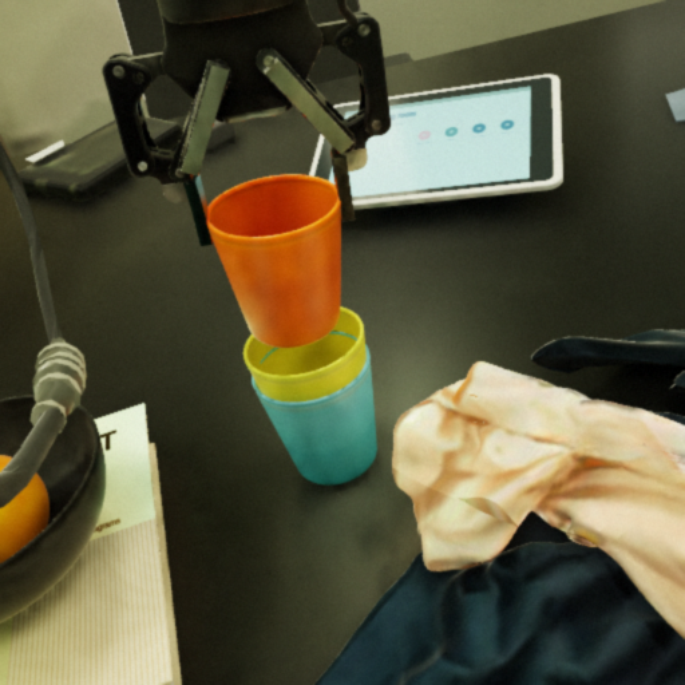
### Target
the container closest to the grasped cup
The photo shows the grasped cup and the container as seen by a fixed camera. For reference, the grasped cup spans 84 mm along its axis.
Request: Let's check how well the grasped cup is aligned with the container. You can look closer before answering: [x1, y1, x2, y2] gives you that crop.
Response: [150, 120, 450, 420]
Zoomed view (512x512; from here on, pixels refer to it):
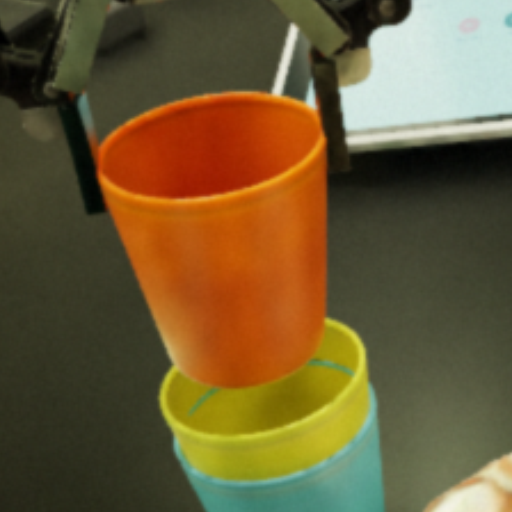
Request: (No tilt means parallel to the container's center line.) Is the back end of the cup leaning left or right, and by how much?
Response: Right, 5°
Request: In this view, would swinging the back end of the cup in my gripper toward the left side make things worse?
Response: No
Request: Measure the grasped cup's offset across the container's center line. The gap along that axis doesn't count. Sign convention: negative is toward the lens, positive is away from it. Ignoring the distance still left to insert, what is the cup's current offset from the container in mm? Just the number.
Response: 3.0
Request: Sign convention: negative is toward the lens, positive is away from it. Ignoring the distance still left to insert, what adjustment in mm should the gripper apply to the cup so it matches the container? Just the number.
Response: -3.0
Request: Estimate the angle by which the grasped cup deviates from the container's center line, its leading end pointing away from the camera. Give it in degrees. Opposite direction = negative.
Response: 3
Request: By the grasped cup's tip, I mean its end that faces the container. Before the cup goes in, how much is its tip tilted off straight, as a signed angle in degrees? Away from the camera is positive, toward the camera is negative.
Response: +3°
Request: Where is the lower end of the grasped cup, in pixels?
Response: (249, 349)
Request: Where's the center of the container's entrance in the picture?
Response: (261, 372)
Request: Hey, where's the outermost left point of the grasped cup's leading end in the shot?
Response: (179, 364)
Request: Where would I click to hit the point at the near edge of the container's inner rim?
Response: (278, 428)
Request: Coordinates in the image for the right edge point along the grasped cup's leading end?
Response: (318, 334)
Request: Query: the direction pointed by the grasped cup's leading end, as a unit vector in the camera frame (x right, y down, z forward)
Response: [0.12, 0.80, 0.59]
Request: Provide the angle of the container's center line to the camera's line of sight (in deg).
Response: 57°
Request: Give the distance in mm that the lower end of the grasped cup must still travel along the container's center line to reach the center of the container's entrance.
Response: 9.4 mm
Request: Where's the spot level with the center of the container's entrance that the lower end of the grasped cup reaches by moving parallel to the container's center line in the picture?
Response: (255, 370)
